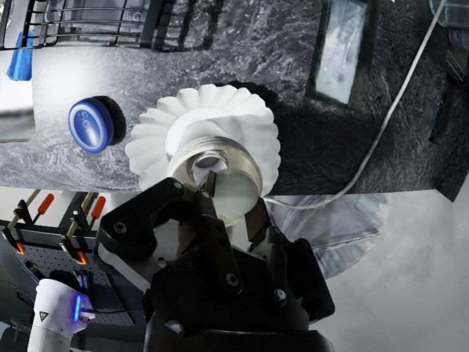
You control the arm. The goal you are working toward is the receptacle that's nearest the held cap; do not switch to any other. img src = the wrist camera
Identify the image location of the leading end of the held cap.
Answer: (231, 191)

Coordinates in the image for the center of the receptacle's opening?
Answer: (215, 193)

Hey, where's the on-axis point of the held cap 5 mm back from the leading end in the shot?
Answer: (231, 194)

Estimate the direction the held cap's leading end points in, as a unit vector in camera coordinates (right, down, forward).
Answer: [-0.02, -0.50, 0.87]

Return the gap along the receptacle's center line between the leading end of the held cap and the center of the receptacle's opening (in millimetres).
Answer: 7 mm

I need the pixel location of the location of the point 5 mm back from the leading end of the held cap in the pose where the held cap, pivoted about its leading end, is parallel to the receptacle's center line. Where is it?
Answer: (232, 194)

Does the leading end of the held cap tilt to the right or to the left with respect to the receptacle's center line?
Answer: Right

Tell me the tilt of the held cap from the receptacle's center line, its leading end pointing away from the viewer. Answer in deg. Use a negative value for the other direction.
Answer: 3

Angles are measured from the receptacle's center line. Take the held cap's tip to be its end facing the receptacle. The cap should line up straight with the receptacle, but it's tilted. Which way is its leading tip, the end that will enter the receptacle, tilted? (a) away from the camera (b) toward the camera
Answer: a
